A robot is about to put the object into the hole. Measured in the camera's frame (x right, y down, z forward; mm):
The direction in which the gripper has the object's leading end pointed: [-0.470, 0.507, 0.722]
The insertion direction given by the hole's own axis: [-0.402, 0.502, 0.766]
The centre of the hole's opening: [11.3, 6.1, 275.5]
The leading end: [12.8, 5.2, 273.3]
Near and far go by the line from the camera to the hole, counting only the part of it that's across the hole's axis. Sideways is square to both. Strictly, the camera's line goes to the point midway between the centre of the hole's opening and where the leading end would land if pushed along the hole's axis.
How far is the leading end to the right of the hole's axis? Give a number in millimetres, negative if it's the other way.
+0.6
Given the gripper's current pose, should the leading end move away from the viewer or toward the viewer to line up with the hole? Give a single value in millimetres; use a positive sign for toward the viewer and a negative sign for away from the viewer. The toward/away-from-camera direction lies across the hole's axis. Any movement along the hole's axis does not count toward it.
-0.1
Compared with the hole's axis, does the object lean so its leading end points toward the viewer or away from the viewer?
toward
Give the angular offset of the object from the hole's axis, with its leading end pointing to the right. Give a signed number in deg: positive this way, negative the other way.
-3
